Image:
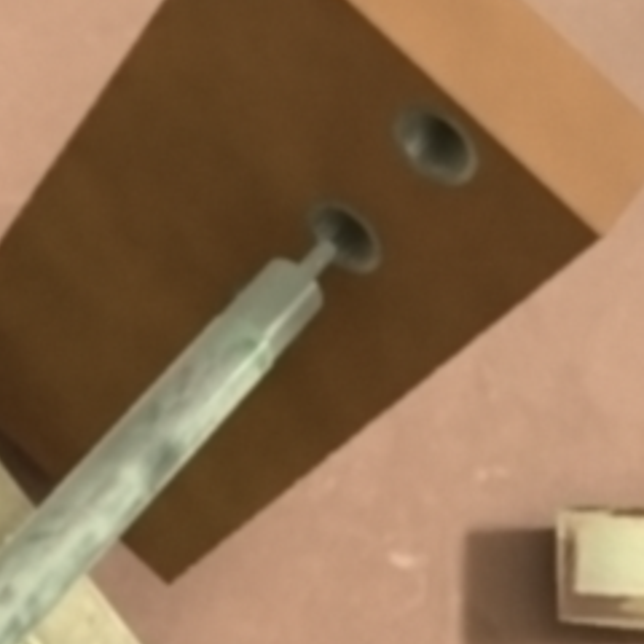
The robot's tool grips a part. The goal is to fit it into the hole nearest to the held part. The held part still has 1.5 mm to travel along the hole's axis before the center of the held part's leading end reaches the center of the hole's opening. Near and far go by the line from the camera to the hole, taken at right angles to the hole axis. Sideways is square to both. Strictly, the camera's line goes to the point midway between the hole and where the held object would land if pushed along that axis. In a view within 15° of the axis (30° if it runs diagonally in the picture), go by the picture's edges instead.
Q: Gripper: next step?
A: It's lined up and straight, so guide it straight in.
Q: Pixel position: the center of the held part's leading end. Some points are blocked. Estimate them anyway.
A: (331, 244)
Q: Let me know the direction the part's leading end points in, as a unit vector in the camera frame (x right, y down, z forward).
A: [0.55, -0.57, 0.61]
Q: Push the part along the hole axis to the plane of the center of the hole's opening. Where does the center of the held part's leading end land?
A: (338, 236)
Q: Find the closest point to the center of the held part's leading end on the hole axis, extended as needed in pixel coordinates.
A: (335, 244)
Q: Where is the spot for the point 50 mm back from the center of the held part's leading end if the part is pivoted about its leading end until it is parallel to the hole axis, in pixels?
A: (44, 562)
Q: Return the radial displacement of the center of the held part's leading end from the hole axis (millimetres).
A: 1 mm
